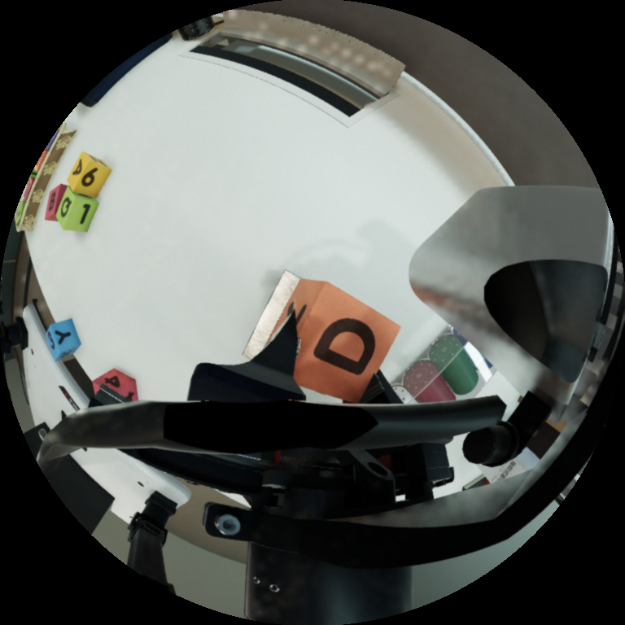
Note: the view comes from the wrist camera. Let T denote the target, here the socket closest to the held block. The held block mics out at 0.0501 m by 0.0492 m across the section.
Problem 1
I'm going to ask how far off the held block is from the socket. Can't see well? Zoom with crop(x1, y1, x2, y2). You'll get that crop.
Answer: crop(210, 190, 440, 420)
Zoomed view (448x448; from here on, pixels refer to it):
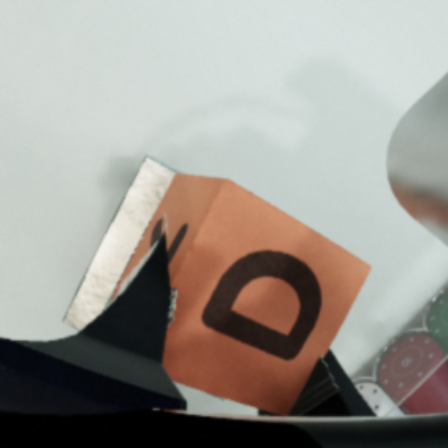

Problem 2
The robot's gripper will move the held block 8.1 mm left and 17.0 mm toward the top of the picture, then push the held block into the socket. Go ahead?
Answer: No. That move goes the wrong way. Swing the held block's back end 15° left, pivoting on its leading end. Shift the held block 8.1 mm left and 17.0 mm toward the bottom of the picture. Then guide it straight in.
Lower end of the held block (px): (203, 266)
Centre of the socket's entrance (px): (182, 292)
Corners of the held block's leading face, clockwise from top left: (175, 172), (288, 236), (228, 348), (110, 299)
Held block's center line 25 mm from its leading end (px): (227, 285)
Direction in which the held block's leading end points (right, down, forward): [-0.28, -0.17, 0.94]
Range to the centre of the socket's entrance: 17.7 cm
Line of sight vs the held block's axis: 22°
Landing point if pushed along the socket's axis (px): (201, 253)
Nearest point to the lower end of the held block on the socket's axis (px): (181, 311)
